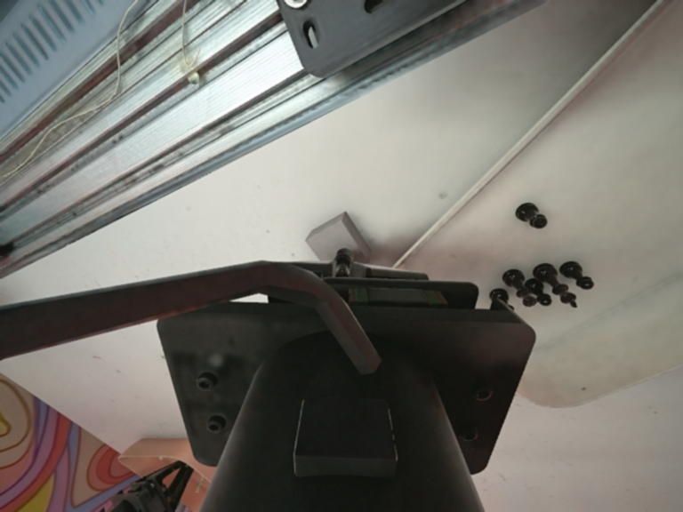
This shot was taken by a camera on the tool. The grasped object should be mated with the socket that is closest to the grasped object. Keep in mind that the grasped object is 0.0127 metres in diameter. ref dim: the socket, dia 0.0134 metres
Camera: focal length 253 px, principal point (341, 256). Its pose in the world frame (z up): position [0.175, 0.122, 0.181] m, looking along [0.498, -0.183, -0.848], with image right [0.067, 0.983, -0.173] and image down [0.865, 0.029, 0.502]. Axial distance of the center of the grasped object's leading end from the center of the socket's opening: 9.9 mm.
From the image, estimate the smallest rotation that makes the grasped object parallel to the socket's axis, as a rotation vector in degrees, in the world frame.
[8, -1, 0]
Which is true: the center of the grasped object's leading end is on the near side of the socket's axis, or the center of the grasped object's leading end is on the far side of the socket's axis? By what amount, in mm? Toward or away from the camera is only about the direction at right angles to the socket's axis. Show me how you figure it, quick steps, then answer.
Leading end at (343, 260), socket at (345, 256)
Gap along the axis ≈ 9.9 mm
Pushed straight in, it lands at (345, 253)
Its miss has a component of 2.2 px to the near side
Scale that way ≈ 1.14 px/mm
Offset = 2.2 / 1.14 = 1.9 mm
=> Near side, 1.9 mm
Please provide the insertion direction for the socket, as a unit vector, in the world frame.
[0.00, 0.00, -1.00]
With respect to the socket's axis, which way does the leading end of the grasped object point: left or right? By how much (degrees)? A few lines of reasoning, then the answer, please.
Leading end at (343, 260)
10 mm back along its center line: (342, 268)
If it were straight, that would be at (340, 268)
The difference has a component of 2.0 px right
At about 1.47 px/mm, that's 2.0 / 1.47 = 1.4 mm
Its rear end leans asin(1.4 / 10) = 8° that way, so its leading end points left
=> Left, 8 degrees
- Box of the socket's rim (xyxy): [336, 248, 354, 263]
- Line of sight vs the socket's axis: 32 degrees
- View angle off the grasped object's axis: 32 degrees
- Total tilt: 8 degrees
